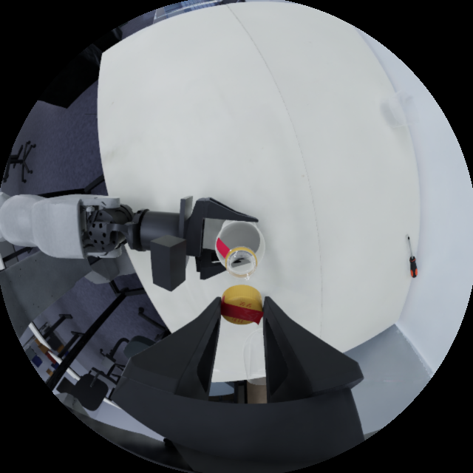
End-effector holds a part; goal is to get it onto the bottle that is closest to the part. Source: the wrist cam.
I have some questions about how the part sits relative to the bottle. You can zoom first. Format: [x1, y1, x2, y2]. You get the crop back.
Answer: [190, 240, 290, 340]
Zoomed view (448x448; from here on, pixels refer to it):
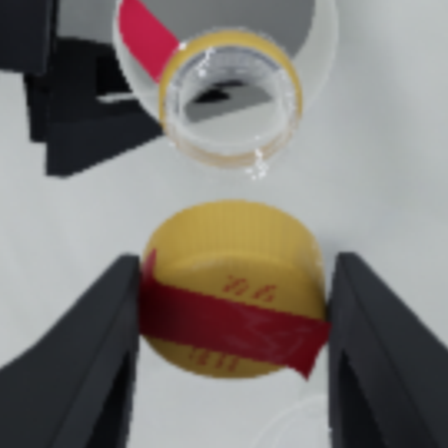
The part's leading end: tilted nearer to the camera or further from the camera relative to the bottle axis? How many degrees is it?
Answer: 5 degrees nearer
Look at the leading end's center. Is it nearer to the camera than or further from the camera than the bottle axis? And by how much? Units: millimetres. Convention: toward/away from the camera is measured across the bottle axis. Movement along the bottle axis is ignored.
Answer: 8 mm further
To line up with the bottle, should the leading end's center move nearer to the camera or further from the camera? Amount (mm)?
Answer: 8 mm nearer
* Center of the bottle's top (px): (232, 131)
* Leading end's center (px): (232, 269)
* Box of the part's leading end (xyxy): [141, 199, 322, 328]
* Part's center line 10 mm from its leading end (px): (231, 313)
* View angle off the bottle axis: 28 degrees
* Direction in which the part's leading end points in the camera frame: [0.04, -0.37, 0.93]
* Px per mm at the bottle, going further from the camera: 4.5
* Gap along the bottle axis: 33 mm
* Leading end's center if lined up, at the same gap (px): (235, 228)
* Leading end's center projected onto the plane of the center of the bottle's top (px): (229, 168)
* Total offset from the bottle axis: 8 mm
